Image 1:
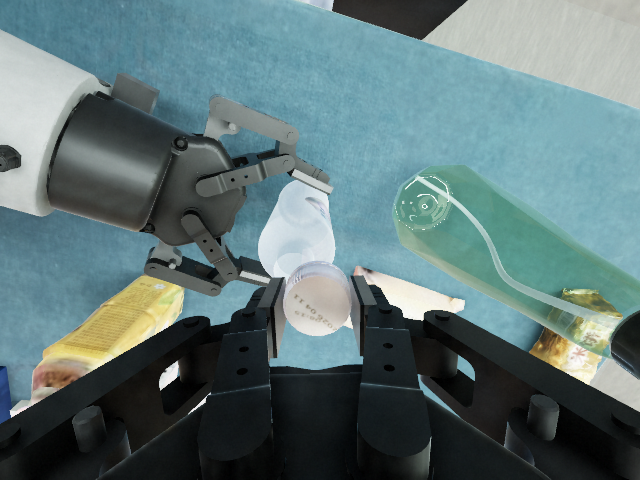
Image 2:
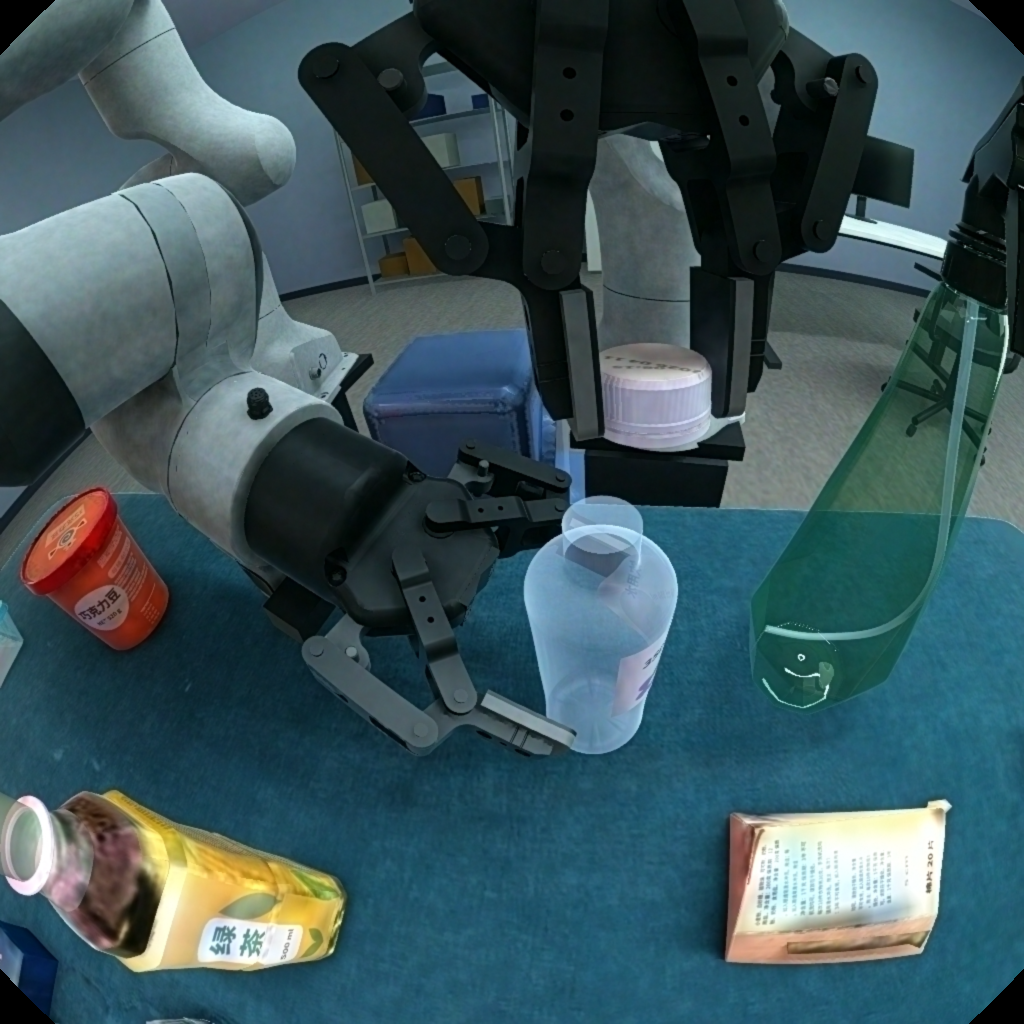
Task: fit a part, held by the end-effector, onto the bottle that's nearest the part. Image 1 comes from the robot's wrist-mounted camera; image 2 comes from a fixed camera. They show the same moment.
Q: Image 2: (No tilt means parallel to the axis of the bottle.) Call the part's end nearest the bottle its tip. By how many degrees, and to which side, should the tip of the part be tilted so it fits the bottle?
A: 3° to the left
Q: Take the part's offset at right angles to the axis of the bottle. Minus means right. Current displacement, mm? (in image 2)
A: -12.4 mm
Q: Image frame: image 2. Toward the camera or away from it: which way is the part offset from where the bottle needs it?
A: Away
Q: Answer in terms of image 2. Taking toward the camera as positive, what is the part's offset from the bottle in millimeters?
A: -8.1 mm
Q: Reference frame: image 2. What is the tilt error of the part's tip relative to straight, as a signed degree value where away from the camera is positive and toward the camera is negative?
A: -6°
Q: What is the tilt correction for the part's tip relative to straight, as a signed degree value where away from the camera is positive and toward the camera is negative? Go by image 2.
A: +6°
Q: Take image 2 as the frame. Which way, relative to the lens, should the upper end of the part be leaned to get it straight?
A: Toward the lens
